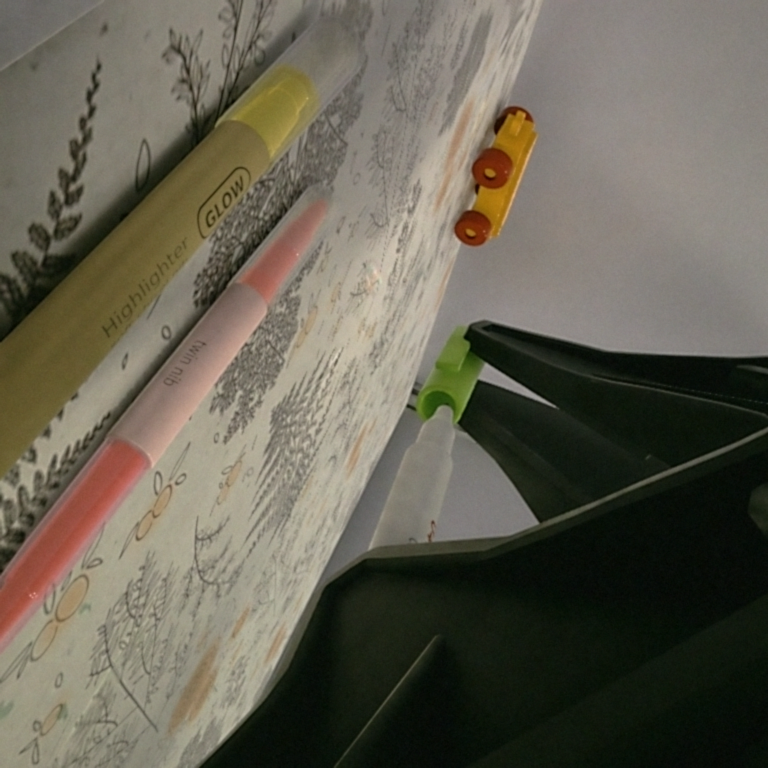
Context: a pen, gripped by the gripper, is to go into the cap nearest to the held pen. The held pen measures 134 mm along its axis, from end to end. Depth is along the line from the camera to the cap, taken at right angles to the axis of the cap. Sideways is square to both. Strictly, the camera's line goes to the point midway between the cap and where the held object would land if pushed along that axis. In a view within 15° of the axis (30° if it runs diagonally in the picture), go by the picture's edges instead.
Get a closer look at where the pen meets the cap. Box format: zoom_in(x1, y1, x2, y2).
zoom_in(380, 350, 540, 510)
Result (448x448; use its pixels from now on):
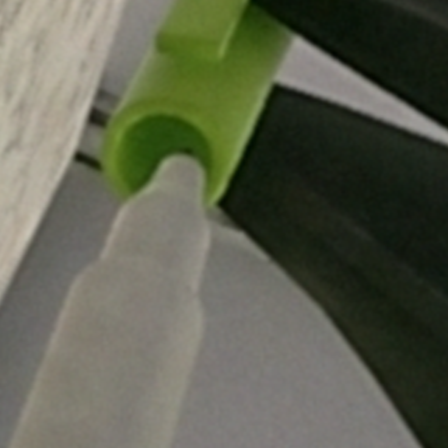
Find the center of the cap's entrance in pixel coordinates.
(164, 159)
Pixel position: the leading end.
(189, 150)
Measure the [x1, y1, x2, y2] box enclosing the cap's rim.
[115, 113, 213, 205]
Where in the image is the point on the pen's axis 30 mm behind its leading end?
(118, 365)
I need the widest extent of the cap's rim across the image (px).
99 px
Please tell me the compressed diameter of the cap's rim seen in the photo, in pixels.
89 px
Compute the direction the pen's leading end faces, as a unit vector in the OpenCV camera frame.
[0.24, -0.48, 0.84]
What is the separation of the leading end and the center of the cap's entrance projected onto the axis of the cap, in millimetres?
2.8 mm
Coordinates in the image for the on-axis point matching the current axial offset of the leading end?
(157, 172)
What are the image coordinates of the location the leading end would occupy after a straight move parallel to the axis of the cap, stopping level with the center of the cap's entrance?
(195, 138)
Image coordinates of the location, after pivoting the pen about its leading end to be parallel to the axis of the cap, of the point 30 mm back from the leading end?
(109, 314)
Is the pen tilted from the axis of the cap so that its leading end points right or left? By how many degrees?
Left, 4.2°
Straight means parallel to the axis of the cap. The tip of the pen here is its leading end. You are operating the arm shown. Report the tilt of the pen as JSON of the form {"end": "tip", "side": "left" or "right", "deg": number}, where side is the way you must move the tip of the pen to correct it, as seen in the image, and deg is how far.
{"end": "tip", "side": "right", "deg": 4.2}
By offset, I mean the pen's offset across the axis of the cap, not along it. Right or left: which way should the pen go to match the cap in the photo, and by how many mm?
Left, 1.5 mm
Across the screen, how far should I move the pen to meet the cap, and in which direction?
1.5 mm to the left
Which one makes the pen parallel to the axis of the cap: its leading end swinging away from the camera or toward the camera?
Away
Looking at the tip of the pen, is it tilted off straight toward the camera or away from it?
Toward
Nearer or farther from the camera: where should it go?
farther
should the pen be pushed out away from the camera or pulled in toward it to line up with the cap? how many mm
pushed out away from the camera, 3.1 mm
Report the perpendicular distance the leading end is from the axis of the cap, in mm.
3.5 mm
